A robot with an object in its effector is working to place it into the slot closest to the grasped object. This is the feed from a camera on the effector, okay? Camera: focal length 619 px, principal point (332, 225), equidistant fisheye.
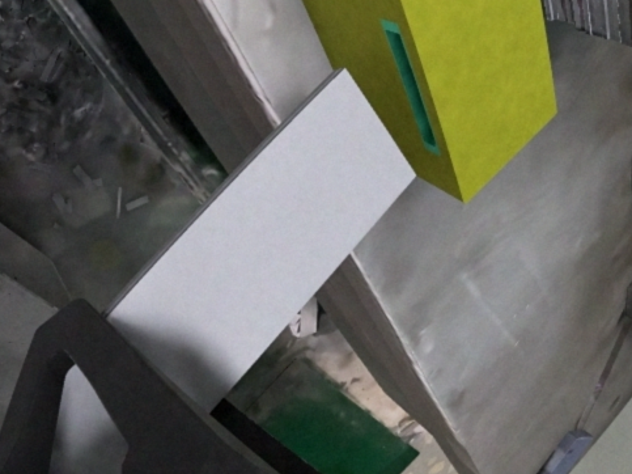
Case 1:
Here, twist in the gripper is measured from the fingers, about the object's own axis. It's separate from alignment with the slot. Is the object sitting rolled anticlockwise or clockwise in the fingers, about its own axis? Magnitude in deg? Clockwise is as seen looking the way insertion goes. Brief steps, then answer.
Across its leading end, its midline runs from (340, 67) to (411, 174)
Square in the fingers, that would run from (351, 69) to (401, 171)
So it's rolled about 13° anticlockwise
So: Anticlockwise, 13°
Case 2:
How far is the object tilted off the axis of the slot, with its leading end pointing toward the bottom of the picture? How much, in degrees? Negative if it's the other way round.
-6
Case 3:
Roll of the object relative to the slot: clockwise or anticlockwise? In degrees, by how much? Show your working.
Across its leading end, its midline runs from (340, 67) to (411, 174)
Matched to the slot, that would run from (352, 69) to (399, 170)
So it's rolled about 15° anticlockwise
So: Anticlockwise, 15°
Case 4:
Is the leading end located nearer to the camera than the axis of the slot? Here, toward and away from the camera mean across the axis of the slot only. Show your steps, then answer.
Leading end at (378, 123), slot at (413, 91)
Gap along the axis ≈ 11.2 mm
Pushed straight in, it lands at (408, 98)
Its miss has a component of 7.4 px further from the camera
Scale that way ≈ 1.73 px/mm
Offset = 7.4 / 1.73 = 4.3 mm
So: No
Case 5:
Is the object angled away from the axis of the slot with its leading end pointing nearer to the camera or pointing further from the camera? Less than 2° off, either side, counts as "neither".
Further
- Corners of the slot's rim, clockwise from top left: (384, 29), (399, 34), (437, 148), (423, 141)
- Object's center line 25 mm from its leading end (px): (312, 194)
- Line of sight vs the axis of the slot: 63°
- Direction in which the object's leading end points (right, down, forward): [0.64, -0.72, 0.26]
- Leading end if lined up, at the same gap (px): (381, 118)
